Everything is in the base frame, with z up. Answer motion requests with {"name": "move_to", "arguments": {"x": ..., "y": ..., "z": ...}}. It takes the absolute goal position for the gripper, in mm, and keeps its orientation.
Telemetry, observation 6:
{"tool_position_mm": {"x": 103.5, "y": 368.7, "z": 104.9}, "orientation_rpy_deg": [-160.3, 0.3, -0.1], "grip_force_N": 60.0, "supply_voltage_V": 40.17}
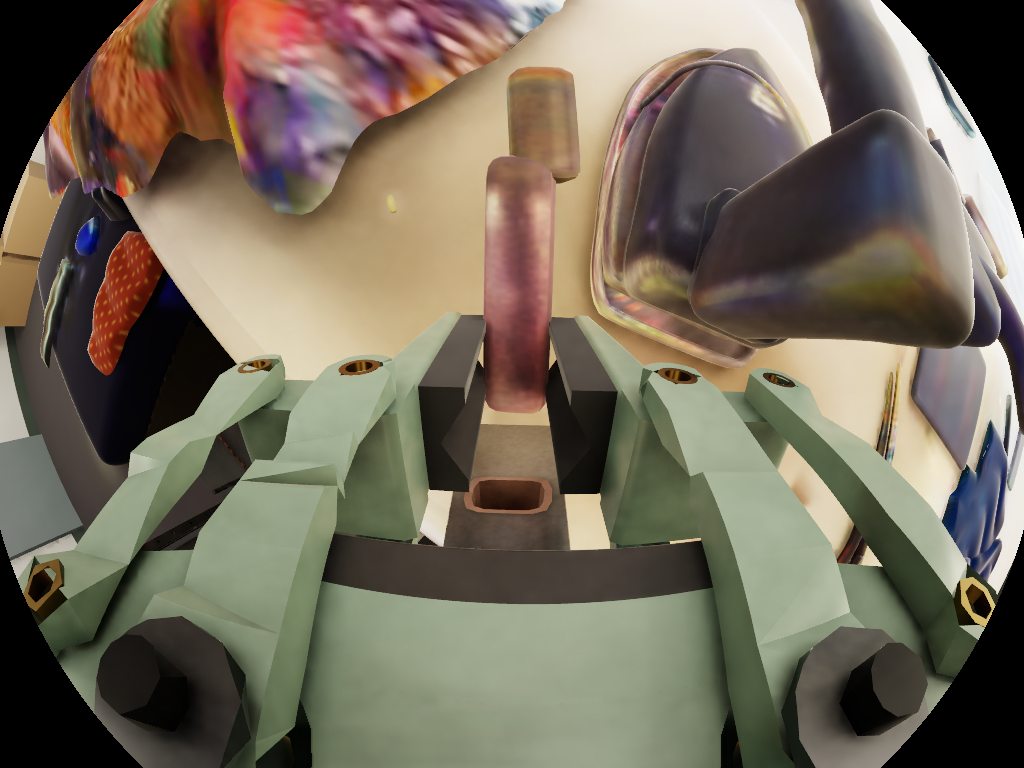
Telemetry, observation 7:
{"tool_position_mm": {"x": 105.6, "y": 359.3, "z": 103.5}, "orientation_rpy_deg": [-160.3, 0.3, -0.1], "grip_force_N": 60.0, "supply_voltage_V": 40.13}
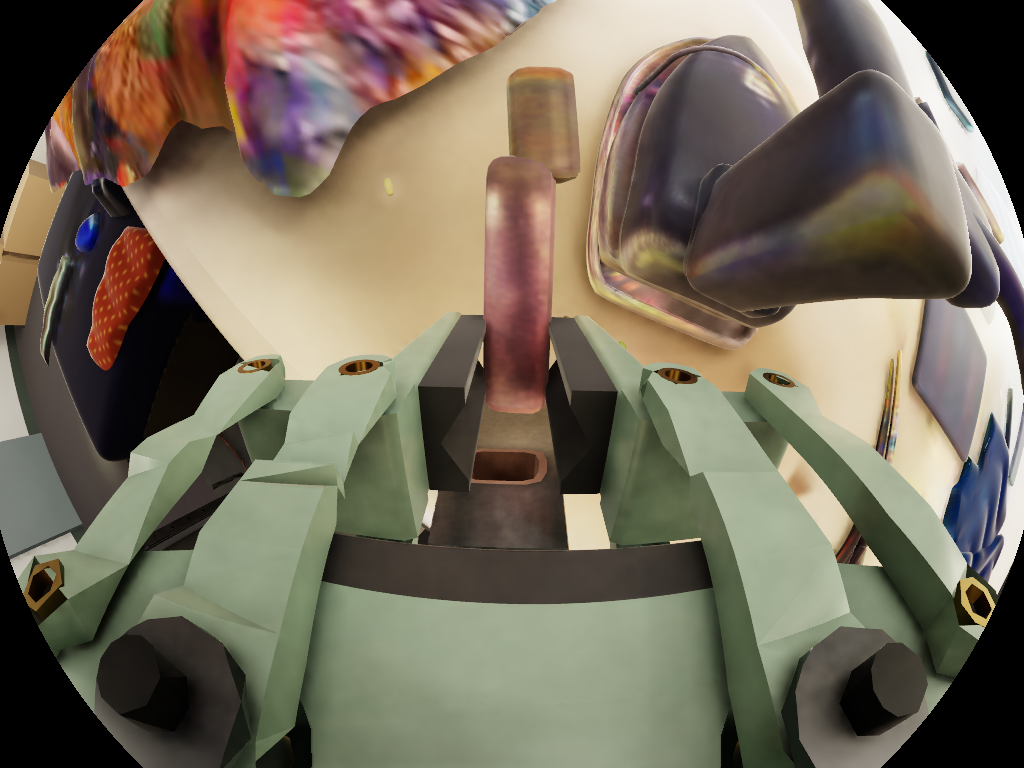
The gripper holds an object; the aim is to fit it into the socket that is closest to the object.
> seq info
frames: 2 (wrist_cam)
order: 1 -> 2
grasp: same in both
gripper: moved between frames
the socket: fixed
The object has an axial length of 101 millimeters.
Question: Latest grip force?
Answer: 60.0 N
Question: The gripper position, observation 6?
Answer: {"x": 103.5, "y": 368.7, "z": 104.9}
